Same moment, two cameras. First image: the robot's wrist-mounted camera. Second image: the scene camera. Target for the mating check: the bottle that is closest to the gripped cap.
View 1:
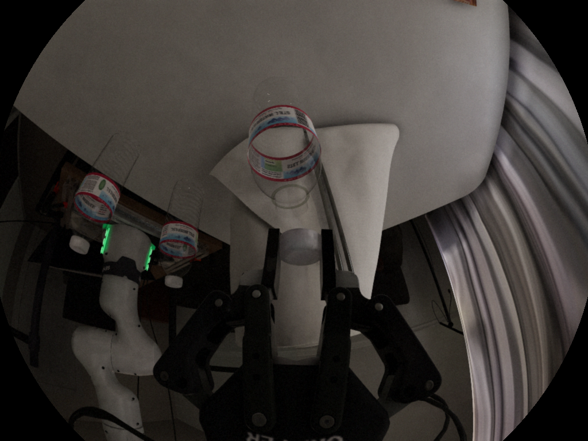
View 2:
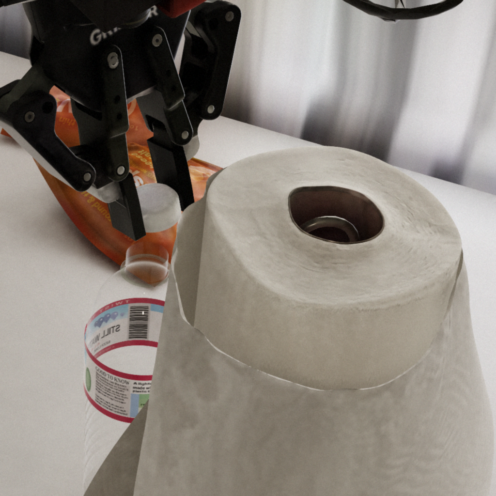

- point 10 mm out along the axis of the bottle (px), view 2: (148, 239)
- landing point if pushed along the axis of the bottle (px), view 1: (295, 209)
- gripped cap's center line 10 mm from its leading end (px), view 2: (151, 200)
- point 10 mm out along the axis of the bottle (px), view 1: (293, 221)
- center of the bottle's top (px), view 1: (292, 209)
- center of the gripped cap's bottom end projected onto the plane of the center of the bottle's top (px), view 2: (151, 253)
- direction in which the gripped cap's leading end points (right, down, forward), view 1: [0.03, -0.80, 0.61]
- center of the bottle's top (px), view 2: (147, 254)
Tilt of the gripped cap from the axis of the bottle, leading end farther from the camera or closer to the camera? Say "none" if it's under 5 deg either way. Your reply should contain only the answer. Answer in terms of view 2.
none
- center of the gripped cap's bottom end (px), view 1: (300, 240)
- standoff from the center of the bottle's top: 24 mm
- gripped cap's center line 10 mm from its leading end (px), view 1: (300, 254)
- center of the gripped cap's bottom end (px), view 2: (154, 216)
